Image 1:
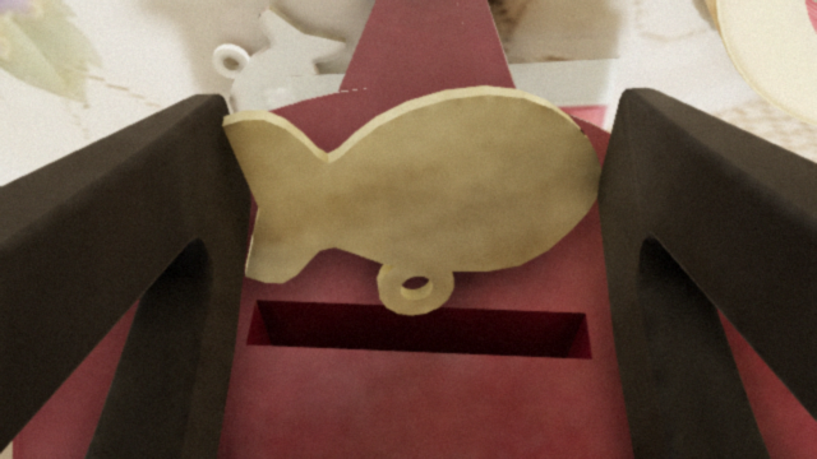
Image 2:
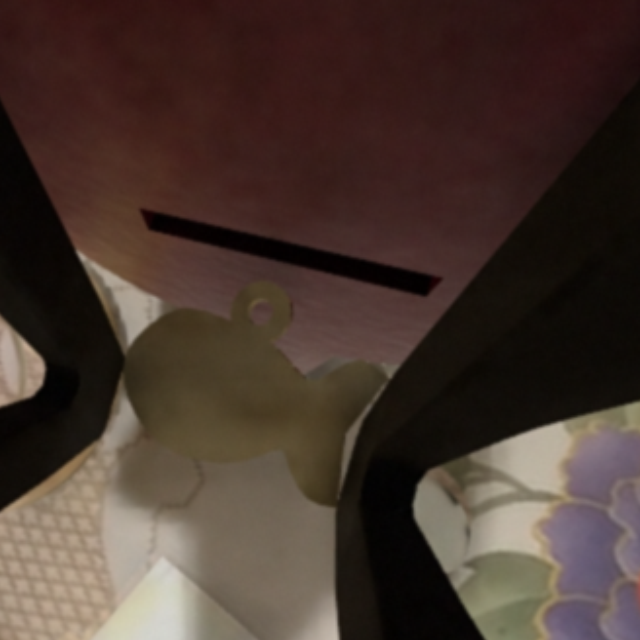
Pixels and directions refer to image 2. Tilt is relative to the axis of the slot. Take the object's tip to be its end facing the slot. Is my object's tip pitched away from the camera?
No.
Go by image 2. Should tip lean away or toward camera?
away
